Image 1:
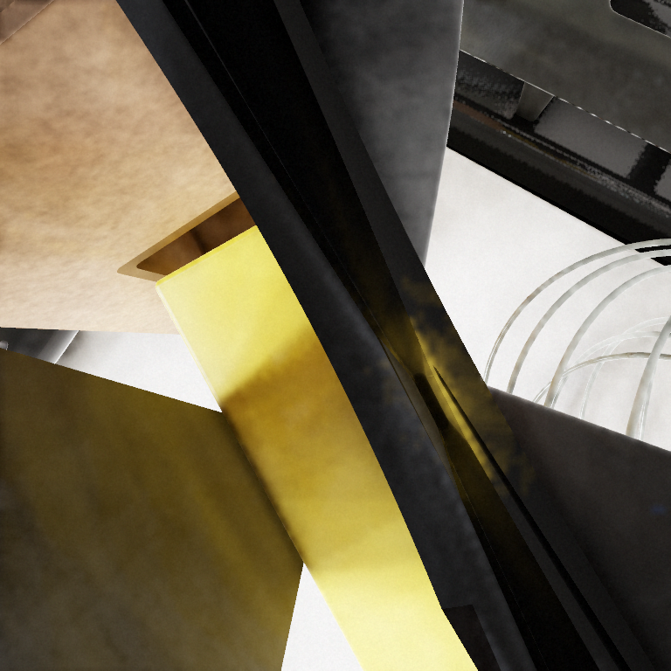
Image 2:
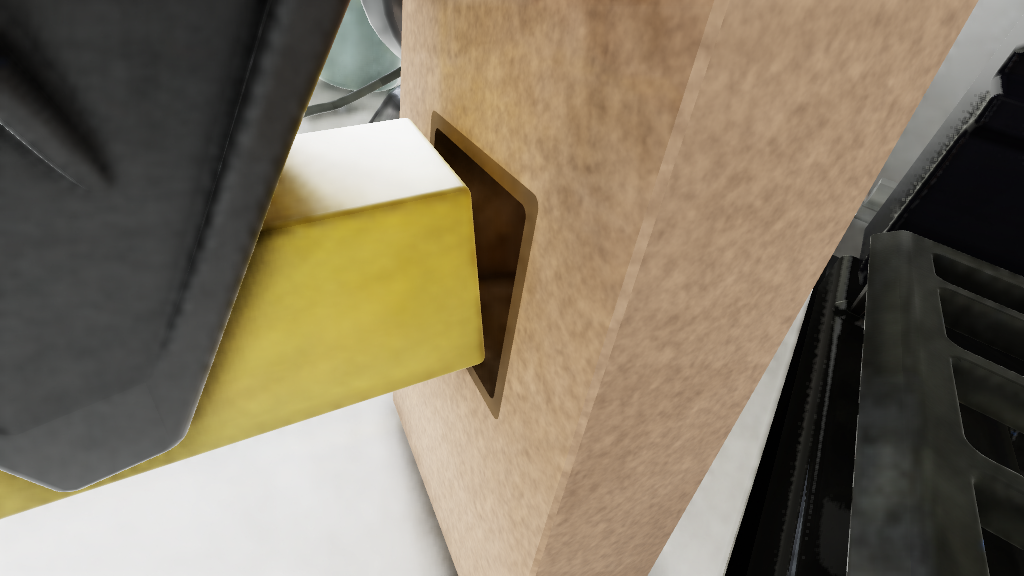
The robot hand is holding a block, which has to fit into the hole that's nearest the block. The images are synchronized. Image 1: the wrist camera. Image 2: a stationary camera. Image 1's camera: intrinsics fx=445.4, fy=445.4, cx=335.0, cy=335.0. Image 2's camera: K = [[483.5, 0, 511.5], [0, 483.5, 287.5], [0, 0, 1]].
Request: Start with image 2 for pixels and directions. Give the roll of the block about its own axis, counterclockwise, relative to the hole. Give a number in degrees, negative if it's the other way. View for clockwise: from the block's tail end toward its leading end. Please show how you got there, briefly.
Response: Across its leading end, its midline runs from (437, 145) to (457, 307)
Matched to the hole, that would run from (437, 145) to (456, 307)
So it's rolled about 0°
Answer: 0
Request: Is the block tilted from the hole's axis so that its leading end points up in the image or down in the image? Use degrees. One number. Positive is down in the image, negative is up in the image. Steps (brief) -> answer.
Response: Leading end at (448, 235)
20 mm back along its center line: (303, 269)
If it were straight, that would be at (298, 248)
The difference has a component of 21.7 px down in the image
At about 7.79 px/mm, that's 21.7 / 7.79 = 2.8 mm
Its tail end leans asin(2.8 / 20) = 8° that way, so its leading end points up in the image
Answer: -8
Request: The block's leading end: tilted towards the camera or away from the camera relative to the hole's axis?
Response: Towards
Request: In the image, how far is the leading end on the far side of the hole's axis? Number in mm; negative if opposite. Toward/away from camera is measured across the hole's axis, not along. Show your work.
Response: Image 2: leading end at (448, 235), hole at (462, 257)
Image 1: leading end at (253, 244), hole at (252, 238)
Let g be the gap along the axis, d the offset away from image 2's camera, and s the offset downward in image 2
s ≈ -3.5 mm
In image 2 it looks 1.7 mm out along the axis: 0.93 g + 0.36 d + 0.01 s = 1.7
In image 1 it looks -0.4 mm across the axis (right is positive): -0.71 d + 0.7 s = -0.4
Solving: g = 3.0 mm, d = -2.9 mm
Answer: -2.9
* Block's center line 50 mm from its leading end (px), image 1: (378, 487)
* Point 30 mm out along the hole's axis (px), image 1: (325, 379)
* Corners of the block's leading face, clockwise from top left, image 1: (149, 283), (306, 194), (333, 215), (217, 278)
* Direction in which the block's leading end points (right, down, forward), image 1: [-0.45, -0.89, -0.08]
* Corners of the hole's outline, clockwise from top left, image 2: (435, 125), (527, 209), (492, 402), (425, 286)
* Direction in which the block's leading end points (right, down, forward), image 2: [0.92, -0.26, 0.30]
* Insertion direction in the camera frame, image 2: [0.89, -0.13, 0.45]
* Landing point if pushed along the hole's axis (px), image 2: (467, 234)
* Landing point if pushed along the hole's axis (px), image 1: (245, 230)
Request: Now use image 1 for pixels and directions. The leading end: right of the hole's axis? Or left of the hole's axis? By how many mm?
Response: Left, 0.4 mm
